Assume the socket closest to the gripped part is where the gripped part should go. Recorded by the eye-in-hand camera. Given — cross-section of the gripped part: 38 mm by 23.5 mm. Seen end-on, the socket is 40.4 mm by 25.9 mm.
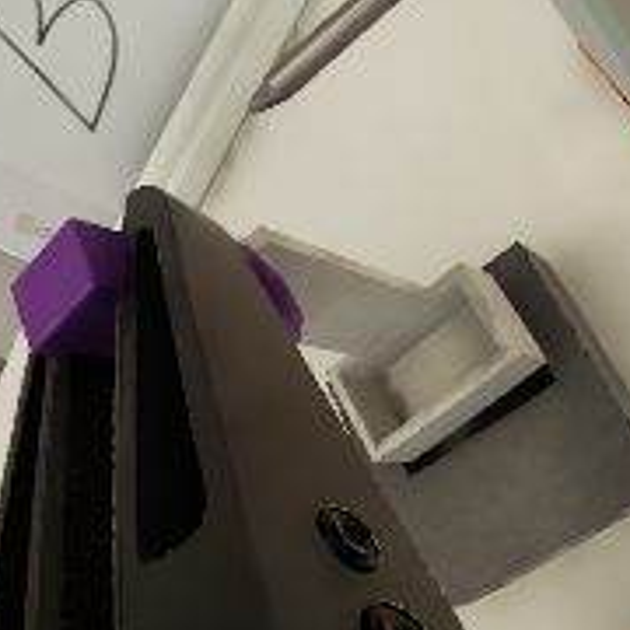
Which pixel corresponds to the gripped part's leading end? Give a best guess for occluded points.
(451, 370)
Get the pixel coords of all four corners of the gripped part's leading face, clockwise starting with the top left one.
(363, 377), (490, 274), (548, 361), (410, 462)
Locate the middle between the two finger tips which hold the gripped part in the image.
(126, 256)
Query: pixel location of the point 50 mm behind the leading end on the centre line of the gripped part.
(321, 344)
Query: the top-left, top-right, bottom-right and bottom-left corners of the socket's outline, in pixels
(362, 383), (498, 284), (556, 381), (409, 478)
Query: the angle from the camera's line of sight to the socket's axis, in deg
25.3°
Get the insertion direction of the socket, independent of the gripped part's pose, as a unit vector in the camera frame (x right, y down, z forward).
[0.59, 0.21, 0.78]
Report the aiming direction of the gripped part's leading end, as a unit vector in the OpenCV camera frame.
[0.60, 0.18, 0.78]
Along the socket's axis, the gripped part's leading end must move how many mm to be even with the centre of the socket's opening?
6.7 mm
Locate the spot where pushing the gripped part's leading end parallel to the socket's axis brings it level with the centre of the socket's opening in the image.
(463, 373)
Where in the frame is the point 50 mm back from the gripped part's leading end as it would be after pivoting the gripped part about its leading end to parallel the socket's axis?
(323, 337)
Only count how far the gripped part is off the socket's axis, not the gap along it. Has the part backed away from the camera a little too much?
No
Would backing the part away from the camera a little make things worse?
No
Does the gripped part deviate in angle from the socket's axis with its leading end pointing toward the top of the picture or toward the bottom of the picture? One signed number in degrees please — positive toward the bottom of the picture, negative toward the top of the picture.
-1.3
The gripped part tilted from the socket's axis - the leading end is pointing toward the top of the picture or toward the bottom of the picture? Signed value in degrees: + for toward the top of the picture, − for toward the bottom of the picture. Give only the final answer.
1.3
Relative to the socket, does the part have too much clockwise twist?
No.
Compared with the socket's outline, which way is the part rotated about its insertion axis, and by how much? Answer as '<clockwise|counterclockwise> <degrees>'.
counterclockwise 2.3
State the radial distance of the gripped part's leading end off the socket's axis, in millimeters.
3.1 mm
